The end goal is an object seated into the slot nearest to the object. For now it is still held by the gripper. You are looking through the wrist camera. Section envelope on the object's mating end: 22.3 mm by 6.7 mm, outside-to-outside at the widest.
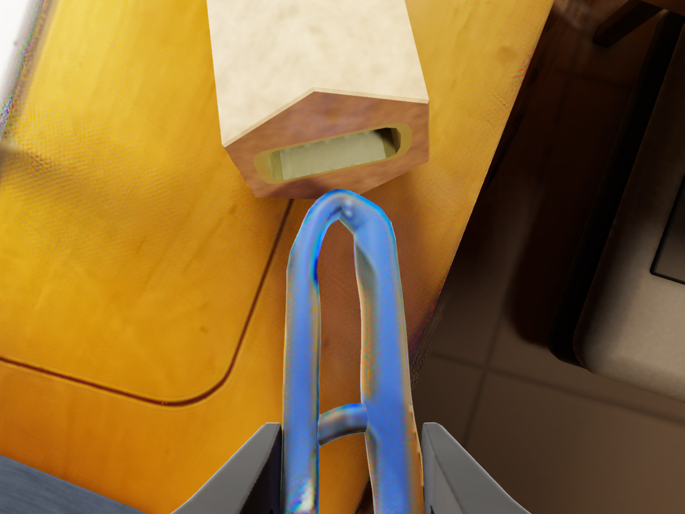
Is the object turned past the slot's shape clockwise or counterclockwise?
clockwise
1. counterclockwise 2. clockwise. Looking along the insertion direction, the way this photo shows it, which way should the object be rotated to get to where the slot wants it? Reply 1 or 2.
1
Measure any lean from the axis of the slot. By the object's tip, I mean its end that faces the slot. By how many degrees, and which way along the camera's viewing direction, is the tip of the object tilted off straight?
6° toward the camera
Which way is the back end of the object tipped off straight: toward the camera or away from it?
The back end is tipped away from the camera.
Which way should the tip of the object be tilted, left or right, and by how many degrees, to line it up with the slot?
Left, 8 degrees
